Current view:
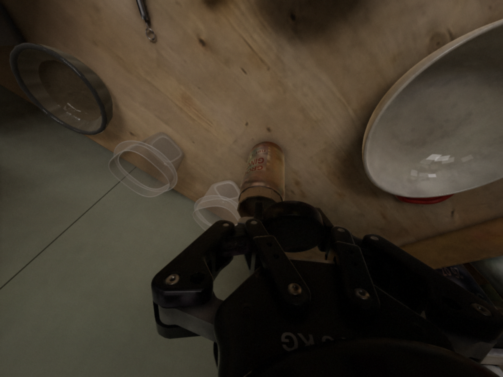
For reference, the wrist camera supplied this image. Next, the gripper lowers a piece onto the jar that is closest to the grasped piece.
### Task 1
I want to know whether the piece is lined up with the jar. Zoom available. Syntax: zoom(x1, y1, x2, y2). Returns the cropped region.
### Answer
zoom(210, 110, 390, 290)
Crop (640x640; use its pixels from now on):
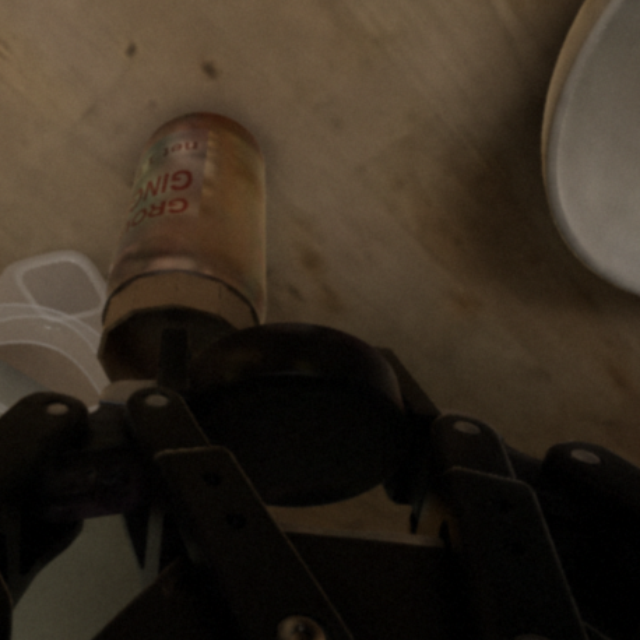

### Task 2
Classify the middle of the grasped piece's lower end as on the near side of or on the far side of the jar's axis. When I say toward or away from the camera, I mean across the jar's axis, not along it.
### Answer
Near side

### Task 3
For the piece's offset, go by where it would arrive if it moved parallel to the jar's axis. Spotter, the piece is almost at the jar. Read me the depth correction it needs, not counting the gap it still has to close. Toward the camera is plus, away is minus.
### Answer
-8.7 mm

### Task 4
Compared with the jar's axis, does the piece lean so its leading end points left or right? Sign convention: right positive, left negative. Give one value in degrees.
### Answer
-1

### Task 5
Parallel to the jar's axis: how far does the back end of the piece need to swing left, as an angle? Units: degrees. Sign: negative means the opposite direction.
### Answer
1

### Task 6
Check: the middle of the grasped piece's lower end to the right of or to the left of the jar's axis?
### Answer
Right

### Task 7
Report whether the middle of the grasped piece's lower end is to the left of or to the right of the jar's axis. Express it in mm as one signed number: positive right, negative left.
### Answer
26.9

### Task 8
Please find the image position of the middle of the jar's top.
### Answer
(176, 361)

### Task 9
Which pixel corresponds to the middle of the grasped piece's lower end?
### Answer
(286, 394)

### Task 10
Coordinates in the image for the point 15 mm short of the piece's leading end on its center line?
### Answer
(291, 451)

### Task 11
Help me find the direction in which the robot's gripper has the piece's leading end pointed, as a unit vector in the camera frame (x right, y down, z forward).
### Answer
[0.11, -0.66, 0.75]

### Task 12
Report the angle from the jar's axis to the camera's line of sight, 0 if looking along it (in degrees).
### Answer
50°

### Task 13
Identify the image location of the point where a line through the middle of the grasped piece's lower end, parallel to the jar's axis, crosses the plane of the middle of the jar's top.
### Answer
(283, 343)
